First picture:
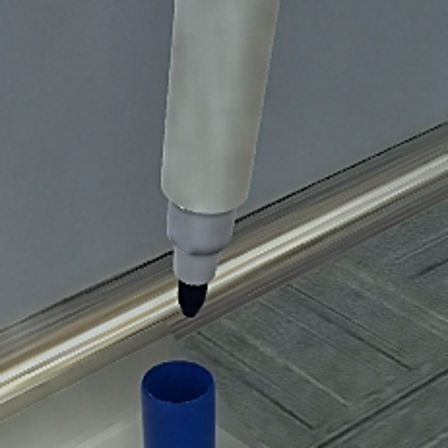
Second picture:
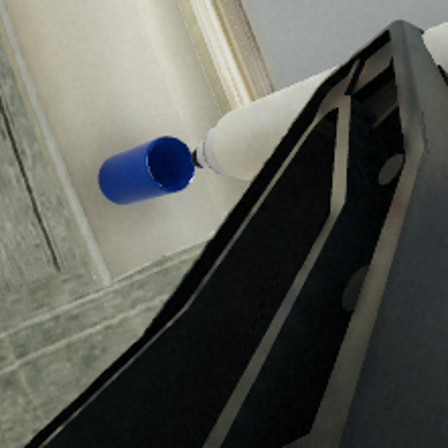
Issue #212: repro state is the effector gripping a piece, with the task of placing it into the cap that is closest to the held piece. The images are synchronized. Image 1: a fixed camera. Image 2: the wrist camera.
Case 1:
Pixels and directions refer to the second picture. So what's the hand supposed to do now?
Tilt the piece's rear end 8.0° away from the camera, pivoting on its leading end. Move the piece 2 mm away from the camera. Then guide it straight in.
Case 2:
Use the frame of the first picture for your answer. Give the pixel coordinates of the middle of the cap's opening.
(177, 381)
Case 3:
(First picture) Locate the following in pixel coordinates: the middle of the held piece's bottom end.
(189, 315)
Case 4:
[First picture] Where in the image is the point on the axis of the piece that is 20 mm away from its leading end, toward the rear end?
(204, 190)
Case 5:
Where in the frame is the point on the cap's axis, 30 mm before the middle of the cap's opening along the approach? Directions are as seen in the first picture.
(176, 191)
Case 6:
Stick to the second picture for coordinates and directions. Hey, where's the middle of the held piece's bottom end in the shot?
(195, 159)
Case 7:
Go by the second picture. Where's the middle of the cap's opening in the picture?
(170, 163)
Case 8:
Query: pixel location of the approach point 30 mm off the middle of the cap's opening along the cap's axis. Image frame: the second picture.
(259, 134)
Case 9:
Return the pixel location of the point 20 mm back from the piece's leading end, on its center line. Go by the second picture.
(244, 144)
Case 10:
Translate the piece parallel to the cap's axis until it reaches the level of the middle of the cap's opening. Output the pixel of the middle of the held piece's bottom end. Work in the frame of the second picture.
(163, 169)
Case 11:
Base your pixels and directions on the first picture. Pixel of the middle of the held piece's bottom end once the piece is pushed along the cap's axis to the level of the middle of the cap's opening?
(189, 386)
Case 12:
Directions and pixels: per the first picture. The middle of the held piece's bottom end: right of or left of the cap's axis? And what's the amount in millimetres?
2 mm right
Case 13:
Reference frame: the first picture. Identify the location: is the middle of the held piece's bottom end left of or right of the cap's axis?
Right
